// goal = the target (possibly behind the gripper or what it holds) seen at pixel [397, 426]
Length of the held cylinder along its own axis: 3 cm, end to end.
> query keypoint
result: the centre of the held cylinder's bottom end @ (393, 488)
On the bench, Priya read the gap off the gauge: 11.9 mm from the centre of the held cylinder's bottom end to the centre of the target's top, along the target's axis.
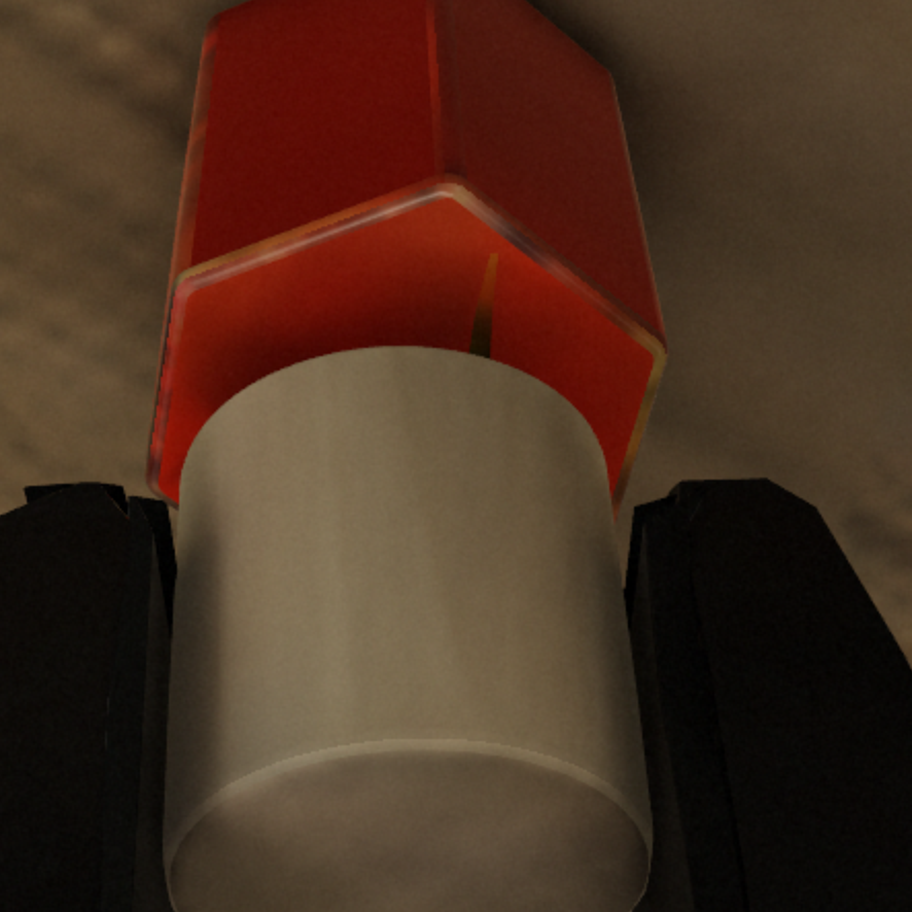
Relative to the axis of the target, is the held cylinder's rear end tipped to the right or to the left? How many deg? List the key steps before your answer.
Leading end at (393, 488)
30 mm back along its center line: (408, 883)
If it were straight, that would be at (400, 831)
The difference has a component of 7.0 px to the right
At about 17.27 px/mm, that's 7.0 / 17.27 = 0.4 mm
Its rear end leans asin(0.4 / 30) = 1° that way, so its leading end points to the left
Final answer: right, 1 deg
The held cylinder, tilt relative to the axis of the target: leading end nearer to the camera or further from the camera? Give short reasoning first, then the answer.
If it were straight, the held cylinder would be seen about 41° from end-on
It's seen about 51° from end-on
Its rear end leans 51 - 41 = 10° further from the camera, so its leading end points nearer to the camera
Final answer: nearer
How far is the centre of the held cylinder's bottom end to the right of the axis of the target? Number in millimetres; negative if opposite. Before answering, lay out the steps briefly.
Leading end at (393, 488), target at (397, 426)
Gap along the axis ≈ 11.9 mm
Pushed straight on, it lands at (391, 382)
Its miss has a component of 4.8 px to the left
Scale that way ≈ 13.47 px/mm
Offset = 4.8 / 13.47 = 0.4 mm
Final answer: -0.4
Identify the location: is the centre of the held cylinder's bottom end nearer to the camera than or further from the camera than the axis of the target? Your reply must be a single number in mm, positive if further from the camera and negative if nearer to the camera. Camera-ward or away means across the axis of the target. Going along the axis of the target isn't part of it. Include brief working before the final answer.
Leading end at (393, 488), target at (397, 426)
Gap along the axis ≈ 11.9 mm
Pushed straight on, it lands at (391, 382)
Its miss has a component of 43.9 px nearer to the camera
Scale that way ≈ 10.57 px/mm
Offset = 43.9 / 10.57 = 4.2 mm
Final answer: -4.2
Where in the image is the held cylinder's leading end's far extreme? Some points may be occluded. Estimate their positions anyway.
(395, 614)
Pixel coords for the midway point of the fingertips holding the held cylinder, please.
(397, 583)
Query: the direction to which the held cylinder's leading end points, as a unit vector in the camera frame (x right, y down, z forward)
[-0.01, -0.73, 0.68]
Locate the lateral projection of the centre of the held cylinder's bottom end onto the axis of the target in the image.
(399, 533)
